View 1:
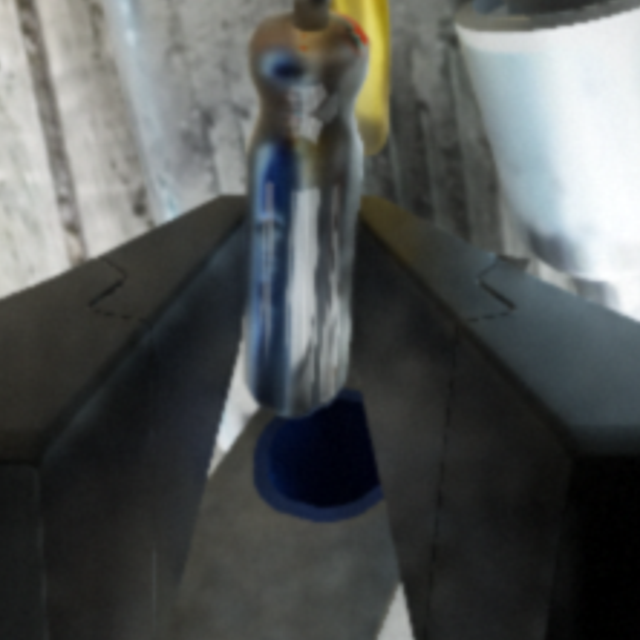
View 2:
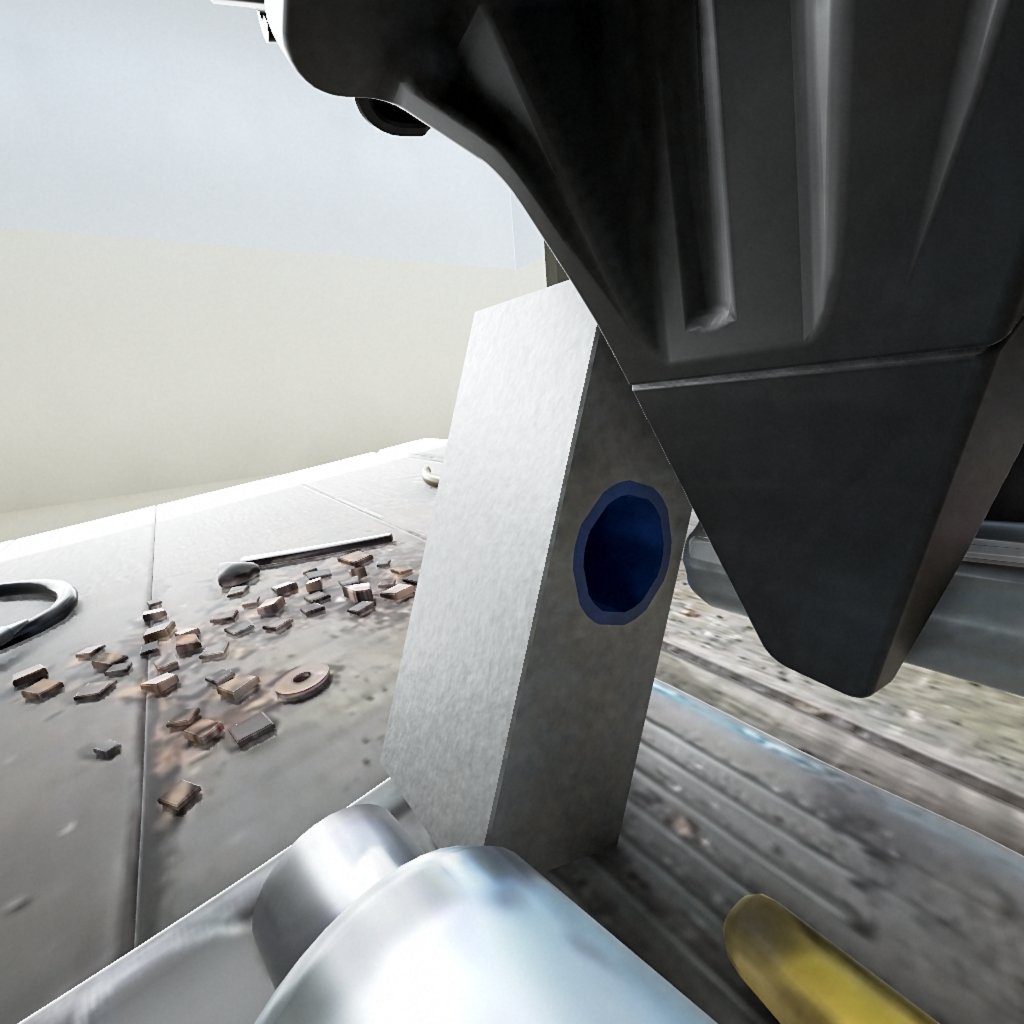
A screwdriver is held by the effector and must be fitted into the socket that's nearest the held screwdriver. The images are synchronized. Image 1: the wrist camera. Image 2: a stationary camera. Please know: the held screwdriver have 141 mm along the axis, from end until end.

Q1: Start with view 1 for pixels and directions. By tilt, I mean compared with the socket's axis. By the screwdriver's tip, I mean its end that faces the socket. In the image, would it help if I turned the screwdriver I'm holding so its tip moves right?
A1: Yes
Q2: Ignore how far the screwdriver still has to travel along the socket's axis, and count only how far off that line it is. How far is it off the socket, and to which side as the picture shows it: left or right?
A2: 4.4 mm to the left
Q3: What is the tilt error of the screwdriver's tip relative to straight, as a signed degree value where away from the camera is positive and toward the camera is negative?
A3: +8°
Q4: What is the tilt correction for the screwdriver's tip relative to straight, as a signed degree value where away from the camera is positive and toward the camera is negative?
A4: -8°
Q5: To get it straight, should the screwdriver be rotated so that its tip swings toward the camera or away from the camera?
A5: Toward the camera
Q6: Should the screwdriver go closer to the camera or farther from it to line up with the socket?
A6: Farther
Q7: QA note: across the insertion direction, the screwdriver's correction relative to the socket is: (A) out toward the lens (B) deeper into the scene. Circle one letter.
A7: B
